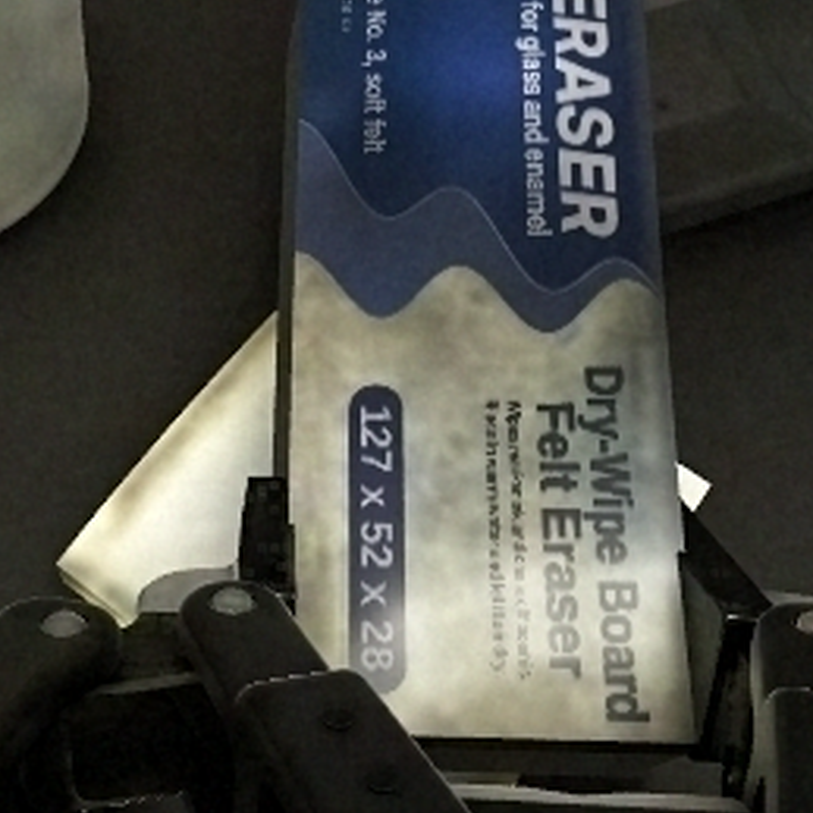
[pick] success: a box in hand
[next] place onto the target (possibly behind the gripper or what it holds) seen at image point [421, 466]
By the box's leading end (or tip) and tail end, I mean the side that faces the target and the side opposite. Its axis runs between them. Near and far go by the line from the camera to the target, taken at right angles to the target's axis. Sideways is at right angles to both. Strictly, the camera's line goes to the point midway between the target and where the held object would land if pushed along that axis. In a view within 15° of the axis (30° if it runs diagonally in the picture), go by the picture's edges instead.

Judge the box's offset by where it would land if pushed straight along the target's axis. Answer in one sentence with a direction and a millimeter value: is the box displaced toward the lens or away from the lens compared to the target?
It is displaced 13.7 mm away from the lens.

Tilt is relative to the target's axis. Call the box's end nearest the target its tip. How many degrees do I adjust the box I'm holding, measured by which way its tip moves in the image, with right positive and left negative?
-2°

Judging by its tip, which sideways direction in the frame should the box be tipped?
Left

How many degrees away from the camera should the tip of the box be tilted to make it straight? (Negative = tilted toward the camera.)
-7°

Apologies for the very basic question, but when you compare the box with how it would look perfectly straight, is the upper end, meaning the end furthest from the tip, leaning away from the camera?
No

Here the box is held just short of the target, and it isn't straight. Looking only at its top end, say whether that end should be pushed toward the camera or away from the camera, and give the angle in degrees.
Away from the camera, 7°
